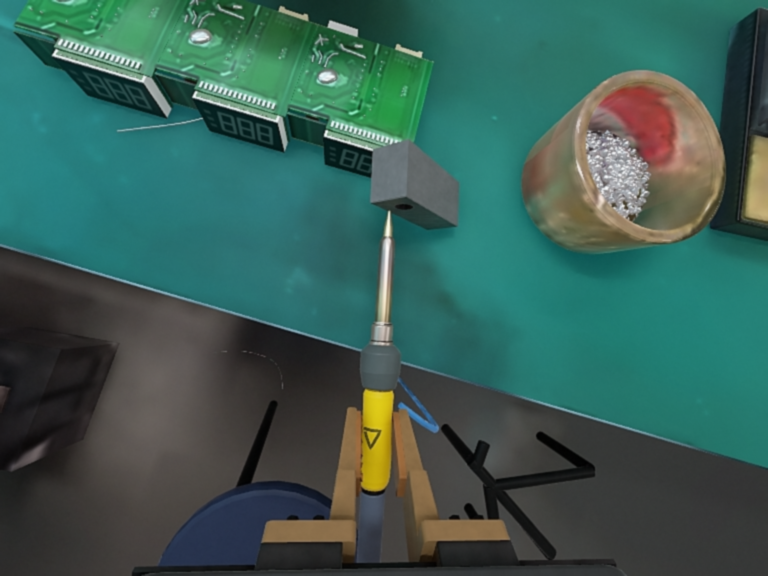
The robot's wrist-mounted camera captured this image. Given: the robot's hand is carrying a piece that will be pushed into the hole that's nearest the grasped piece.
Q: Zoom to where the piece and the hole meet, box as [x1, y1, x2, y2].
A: [340, 180, 440, 280]
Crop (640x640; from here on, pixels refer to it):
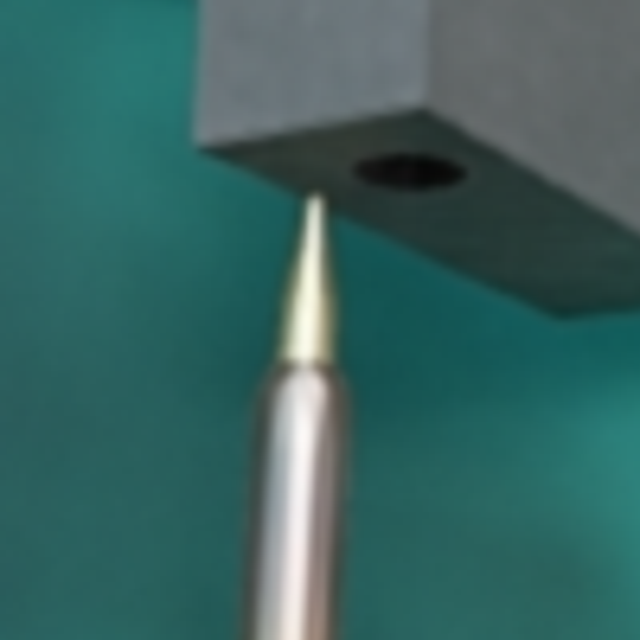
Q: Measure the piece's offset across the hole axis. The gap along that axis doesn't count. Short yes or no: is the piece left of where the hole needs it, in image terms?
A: Yes
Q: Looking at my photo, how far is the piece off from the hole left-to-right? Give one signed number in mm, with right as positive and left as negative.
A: -7 mm
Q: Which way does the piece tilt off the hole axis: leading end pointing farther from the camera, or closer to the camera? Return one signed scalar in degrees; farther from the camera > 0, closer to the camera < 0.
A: 0.2
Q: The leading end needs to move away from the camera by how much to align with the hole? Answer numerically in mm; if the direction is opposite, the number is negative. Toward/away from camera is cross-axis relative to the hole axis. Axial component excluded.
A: 0
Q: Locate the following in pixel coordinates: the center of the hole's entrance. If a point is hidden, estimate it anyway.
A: (409, 172)
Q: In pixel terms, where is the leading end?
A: (316, 194)
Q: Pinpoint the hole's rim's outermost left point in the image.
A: (350, 170)
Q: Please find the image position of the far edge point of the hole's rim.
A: (407, 190)
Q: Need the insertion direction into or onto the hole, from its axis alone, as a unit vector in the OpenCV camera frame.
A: [0.04, -1.00, 0.07]
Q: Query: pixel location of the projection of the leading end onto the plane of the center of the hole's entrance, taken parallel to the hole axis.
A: (317, 170)
